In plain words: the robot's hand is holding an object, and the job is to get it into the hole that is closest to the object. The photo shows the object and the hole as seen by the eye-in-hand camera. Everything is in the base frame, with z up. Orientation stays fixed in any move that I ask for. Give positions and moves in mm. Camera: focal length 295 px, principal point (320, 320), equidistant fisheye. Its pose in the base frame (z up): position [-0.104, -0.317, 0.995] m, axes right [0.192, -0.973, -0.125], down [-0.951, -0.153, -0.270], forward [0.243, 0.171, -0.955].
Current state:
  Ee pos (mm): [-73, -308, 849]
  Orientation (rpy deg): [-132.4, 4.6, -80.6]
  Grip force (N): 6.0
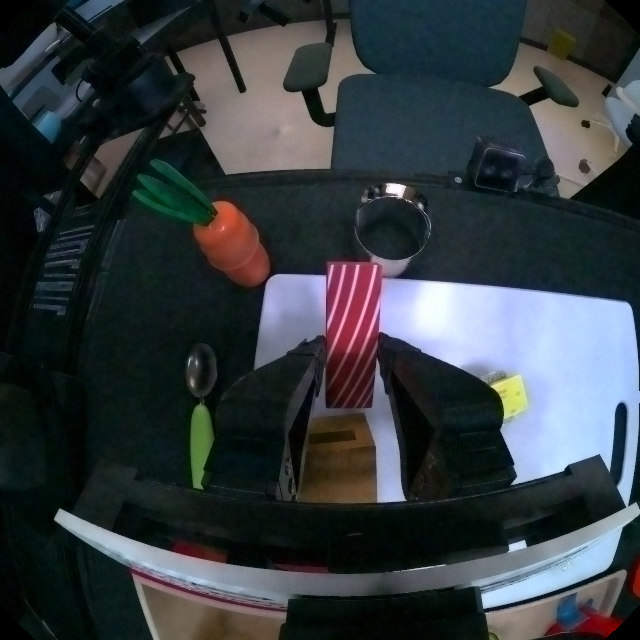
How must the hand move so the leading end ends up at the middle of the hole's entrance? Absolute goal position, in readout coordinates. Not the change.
[-93, -302, 853]
